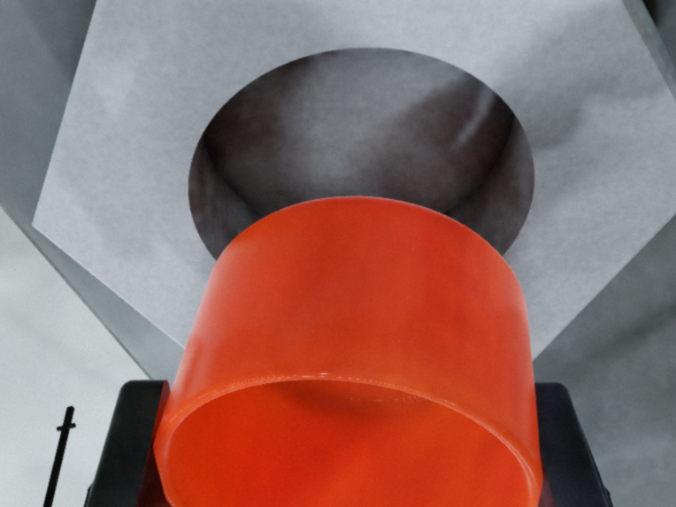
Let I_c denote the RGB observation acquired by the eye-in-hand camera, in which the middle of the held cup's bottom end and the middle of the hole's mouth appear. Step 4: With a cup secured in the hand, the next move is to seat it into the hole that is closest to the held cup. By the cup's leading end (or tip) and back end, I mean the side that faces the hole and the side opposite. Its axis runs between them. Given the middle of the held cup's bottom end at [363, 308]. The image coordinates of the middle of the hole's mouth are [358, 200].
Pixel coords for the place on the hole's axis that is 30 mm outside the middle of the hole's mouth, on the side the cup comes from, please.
[364, 342]
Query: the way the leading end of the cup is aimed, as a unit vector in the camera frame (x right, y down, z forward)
[0.16, -0.75, 0.64]
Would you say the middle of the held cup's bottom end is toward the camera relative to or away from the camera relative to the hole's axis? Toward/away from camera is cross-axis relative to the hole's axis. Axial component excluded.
away
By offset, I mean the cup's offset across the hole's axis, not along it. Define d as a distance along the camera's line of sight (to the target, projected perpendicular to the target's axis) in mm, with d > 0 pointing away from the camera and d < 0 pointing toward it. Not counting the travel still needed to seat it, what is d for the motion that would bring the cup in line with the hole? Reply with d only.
-13.9
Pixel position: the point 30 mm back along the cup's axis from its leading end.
[345, 463]
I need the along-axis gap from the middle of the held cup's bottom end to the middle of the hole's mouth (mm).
10.3 mm
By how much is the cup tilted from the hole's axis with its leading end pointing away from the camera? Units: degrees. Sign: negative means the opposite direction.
-1
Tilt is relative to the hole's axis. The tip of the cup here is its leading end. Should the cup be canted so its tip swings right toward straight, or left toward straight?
Left
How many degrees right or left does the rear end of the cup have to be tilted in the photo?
7° right.
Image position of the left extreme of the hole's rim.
[190, 209]
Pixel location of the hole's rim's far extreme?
[363, 317]
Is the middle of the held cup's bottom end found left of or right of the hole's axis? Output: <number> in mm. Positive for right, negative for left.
0.2
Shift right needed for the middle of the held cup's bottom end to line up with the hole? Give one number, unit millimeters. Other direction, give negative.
-0.2
